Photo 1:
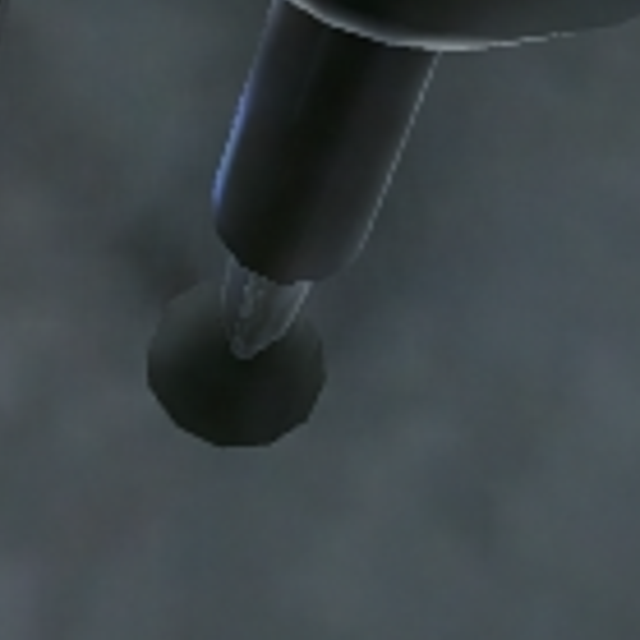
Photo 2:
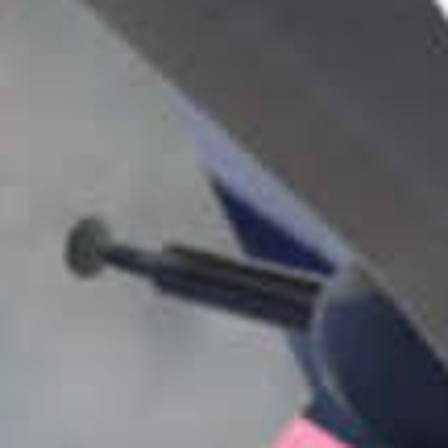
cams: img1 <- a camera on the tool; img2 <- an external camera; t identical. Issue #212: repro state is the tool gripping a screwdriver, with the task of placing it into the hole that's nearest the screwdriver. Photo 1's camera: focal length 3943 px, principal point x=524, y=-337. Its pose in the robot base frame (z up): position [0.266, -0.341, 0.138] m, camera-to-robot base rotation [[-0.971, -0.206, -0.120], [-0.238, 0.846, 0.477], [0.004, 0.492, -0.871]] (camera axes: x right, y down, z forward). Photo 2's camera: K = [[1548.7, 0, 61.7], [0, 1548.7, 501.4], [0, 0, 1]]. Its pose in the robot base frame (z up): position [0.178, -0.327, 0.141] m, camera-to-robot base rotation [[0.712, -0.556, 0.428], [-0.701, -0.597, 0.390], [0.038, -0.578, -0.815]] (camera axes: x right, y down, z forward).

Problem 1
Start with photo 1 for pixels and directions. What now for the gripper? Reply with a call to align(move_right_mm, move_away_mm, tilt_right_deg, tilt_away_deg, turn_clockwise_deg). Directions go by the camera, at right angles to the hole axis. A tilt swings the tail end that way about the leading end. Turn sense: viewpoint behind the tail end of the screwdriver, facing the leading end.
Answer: align(-0.1, -0.1, 1, -1, 0)
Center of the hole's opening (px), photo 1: x=235, y=361
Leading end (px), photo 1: x=243, y=347
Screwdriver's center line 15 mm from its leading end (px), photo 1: x=318, y=135
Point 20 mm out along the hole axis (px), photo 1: x=344, y=84
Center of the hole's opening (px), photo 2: x=89, y=247
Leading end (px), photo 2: x=96, y=250
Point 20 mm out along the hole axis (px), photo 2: x=244, y=286
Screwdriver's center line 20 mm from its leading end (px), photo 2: x=256, y=291
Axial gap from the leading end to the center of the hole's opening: 1.1 mm
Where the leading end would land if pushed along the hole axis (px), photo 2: x=89, y=248
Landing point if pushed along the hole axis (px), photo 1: x=238, y=360
